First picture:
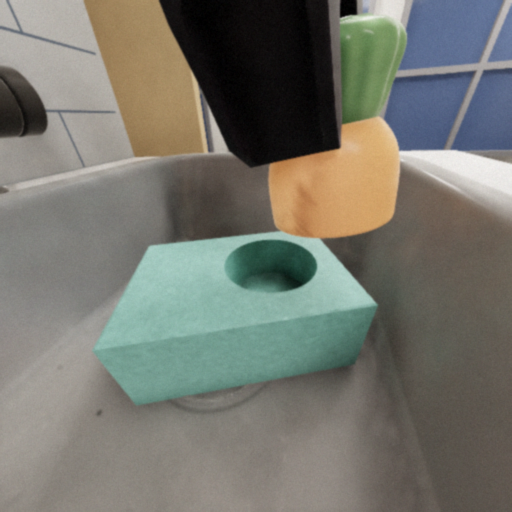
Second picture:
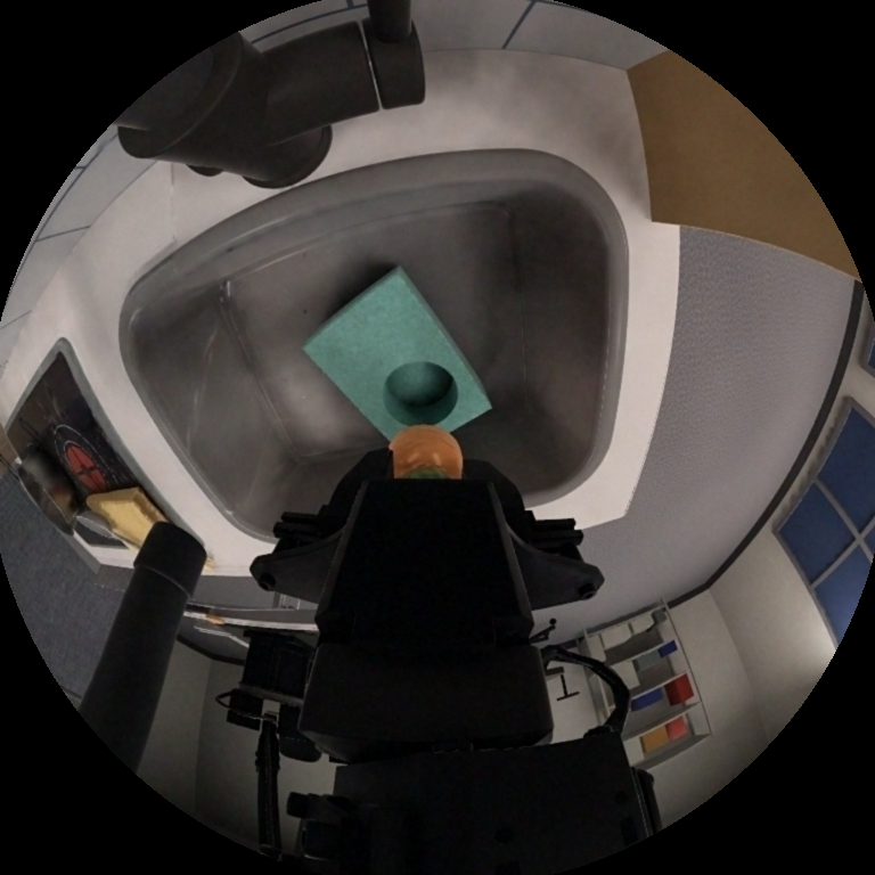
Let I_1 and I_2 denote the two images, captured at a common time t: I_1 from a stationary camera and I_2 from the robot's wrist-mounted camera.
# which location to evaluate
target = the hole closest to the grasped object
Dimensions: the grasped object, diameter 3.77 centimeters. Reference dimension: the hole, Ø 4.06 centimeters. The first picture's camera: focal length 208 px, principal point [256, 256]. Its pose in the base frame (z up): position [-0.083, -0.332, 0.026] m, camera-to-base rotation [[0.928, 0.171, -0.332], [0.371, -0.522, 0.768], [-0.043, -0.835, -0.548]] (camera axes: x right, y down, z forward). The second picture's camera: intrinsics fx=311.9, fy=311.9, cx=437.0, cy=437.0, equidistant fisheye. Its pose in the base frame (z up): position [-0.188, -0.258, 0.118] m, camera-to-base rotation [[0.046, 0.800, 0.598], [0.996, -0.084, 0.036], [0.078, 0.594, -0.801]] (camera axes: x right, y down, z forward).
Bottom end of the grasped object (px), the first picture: [328, 214]
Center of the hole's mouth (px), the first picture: [269, 261]
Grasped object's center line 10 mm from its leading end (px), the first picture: [327, 185]
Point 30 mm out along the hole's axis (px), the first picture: [269, 194]
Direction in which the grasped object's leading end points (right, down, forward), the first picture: [0.19, 0.85, 0.48]
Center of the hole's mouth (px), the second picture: [420, 395]
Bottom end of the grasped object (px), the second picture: [423, 457]
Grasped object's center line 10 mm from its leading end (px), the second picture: [424, 467]
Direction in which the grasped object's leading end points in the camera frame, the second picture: [-0.07, -0.46, 0.89]
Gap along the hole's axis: 24.7 mm
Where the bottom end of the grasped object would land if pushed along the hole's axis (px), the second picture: [421, 429]
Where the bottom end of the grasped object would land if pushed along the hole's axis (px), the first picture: [319, 271]
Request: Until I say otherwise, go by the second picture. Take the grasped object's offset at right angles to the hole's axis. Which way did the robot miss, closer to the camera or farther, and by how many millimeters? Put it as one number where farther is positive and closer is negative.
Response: +21.6 mm
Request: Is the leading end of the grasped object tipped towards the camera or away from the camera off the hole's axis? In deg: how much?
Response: 9° away
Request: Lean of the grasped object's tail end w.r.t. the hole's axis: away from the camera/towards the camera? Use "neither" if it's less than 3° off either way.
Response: Towards
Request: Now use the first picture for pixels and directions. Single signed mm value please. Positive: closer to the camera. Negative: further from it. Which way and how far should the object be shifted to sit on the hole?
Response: -4.7
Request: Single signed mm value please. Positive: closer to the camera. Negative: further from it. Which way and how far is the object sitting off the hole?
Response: 4.7
